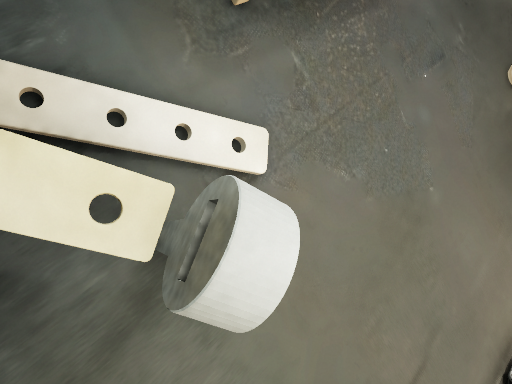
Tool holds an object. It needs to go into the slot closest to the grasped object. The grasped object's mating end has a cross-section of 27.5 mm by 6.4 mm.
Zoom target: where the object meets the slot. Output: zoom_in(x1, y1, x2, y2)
zoom_in(0, 40, 300, 340)
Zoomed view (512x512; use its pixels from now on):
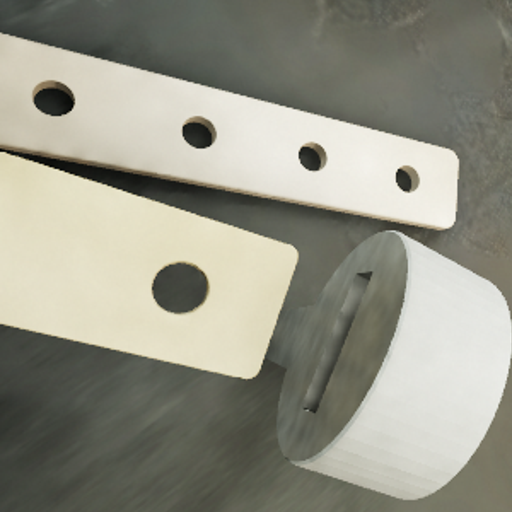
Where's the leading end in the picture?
(278, 312)
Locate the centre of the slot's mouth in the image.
(337, 339)
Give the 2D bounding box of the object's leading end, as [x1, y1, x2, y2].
[255, 249, 301, 379]
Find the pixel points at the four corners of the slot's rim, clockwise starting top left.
(355, 273), (373, 271), (315, 413), (300, 407)
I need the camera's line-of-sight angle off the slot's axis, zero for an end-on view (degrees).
69
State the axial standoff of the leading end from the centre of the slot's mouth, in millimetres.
12.3
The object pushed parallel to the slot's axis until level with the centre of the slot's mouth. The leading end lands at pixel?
(331, 336)
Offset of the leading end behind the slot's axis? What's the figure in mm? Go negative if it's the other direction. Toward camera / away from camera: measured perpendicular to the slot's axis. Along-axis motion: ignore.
+3.9
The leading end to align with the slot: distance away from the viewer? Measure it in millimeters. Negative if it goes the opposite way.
-3.9
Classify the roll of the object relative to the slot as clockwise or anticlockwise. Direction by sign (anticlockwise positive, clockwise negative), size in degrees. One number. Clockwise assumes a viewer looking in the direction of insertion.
-4
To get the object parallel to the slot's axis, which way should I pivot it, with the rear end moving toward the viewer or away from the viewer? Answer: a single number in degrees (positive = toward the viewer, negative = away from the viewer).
+5
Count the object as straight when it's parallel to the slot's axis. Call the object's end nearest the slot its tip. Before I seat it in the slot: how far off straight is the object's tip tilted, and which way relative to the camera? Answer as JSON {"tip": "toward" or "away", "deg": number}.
{"tip": "toward", "deg": 5}
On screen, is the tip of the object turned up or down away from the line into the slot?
up
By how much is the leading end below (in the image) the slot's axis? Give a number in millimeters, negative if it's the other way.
-0.1
